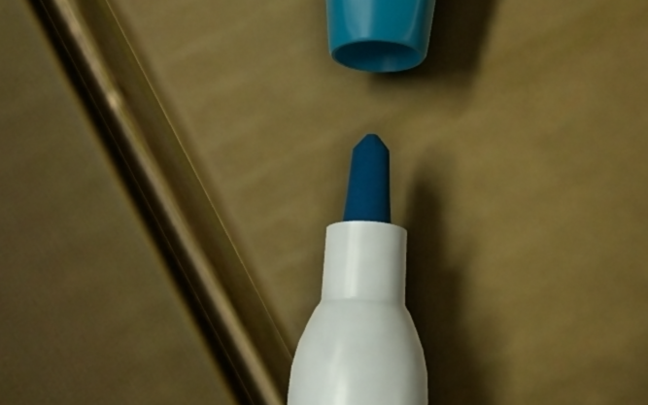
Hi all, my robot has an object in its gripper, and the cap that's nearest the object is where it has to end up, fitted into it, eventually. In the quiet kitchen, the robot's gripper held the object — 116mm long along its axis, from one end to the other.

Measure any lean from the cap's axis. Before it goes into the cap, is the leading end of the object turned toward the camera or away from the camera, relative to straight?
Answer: away

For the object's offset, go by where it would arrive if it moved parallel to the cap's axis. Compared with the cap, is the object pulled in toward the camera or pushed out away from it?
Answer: Pulled in

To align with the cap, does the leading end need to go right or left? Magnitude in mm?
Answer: 0.3 mm right
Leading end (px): (371, 135)
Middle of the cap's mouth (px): (377, 57)
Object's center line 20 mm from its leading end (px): (363, 294)
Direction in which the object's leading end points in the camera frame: [0.05, -1.00, 0.03]
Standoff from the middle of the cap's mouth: 10.4 mm
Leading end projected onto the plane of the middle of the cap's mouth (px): (375, 50)
